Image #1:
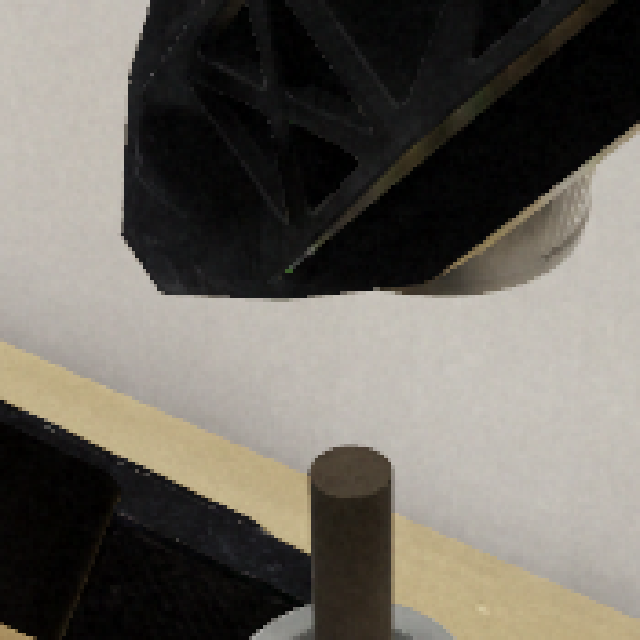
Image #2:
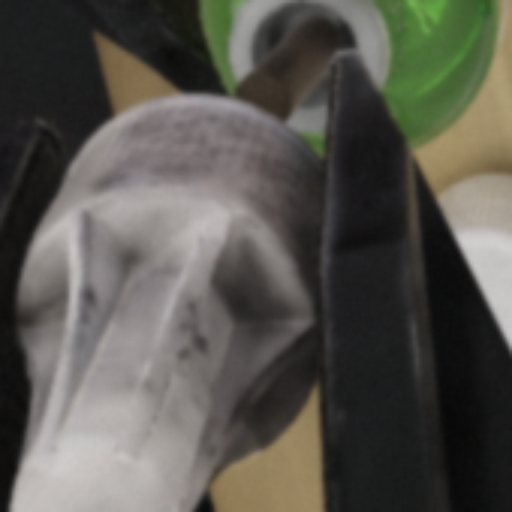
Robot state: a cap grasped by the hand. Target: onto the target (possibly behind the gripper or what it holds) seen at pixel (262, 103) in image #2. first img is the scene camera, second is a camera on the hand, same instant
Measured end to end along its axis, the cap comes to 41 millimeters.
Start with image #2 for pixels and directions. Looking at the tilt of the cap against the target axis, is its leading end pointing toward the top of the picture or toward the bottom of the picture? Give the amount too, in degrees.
Up, 7°
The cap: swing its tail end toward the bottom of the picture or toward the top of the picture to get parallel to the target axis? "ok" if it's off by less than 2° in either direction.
Up
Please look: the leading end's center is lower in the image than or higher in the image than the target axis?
Lower
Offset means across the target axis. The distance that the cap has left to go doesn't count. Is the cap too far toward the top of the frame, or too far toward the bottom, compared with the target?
Too far toward the bottom
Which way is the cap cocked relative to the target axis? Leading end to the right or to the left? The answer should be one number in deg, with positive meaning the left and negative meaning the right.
6
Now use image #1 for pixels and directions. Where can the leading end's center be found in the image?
(401, 183)
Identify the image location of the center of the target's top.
(351, 469)
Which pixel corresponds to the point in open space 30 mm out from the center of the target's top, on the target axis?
(347, 155)
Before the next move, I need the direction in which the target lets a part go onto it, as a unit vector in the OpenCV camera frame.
[-0.01, 0.79, 0.62]
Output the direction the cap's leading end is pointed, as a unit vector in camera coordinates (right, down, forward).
[-0.17, 0.76, 0.63]
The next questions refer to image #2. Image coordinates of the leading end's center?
(202, 233)
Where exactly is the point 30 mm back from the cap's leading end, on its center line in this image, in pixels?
(129, 428)
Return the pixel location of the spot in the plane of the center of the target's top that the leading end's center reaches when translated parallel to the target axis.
(274, 142)
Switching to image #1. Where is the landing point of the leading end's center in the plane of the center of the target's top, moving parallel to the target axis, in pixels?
(400, 488)
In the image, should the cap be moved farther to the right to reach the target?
No
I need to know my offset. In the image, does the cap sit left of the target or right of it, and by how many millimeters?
Right of it, 4.0 mm
